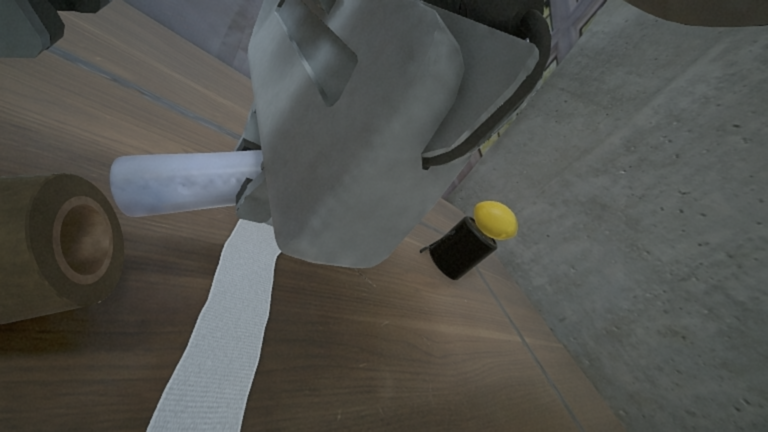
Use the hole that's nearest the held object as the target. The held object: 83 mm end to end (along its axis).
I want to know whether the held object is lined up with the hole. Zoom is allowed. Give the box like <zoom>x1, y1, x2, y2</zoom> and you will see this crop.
<zoom>0, 40, 280, 320</zoom>
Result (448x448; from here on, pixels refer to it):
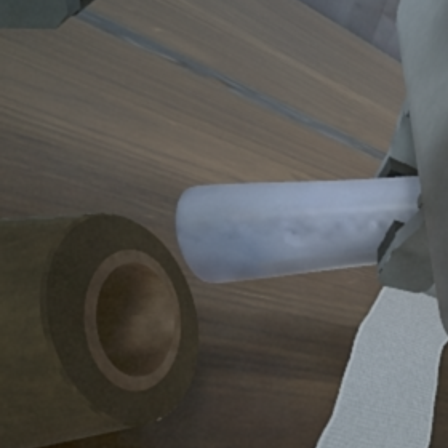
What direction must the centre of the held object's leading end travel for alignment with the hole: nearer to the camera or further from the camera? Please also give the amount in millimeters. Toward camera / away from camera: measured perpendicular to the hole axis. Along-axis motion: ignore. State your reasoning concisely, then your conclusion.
Leading end at (203, 235), hole at (139, 318)
Gap along the axis ≈ 13.2 mm
Pushed straight in, it lands at (148, 239)
Its miss has a component of 28.3 px further from the camera
Scale that way ≈ 2.13 px/mm
Offset = 28.3 / 2.13 = 13.3 mm
Final answer: 13.3 mm nearer
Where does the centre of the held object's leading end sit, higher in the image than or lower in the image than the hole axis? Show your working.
Leading end at (203, 235), hole at (139, 318)
Gap along the axis ≈ 13.2 mm
Pushed straight in, it lands at (148, 239)
Its miss has a component of 78.7 px toward the top of the picture
Scale that way ≈ 3.33 px/mm
Offset = 78.7 / 3.33 = 23.6 mm
Final answer: higher
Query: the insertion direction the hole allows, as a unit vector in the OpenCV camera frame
[-0.90, 0.15, -0.40]
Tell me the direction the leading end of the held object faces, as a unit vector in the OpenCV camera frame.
[-0.91, 0.15, -0.39]
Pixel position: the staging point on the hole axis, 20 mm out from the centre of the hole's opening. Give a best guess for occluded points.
(227, 306)
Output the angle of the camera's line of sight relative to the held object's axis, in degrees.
69
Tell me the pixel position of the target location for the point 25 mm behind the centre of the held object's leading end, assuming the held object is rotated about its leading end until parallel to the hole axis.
(295, 228)
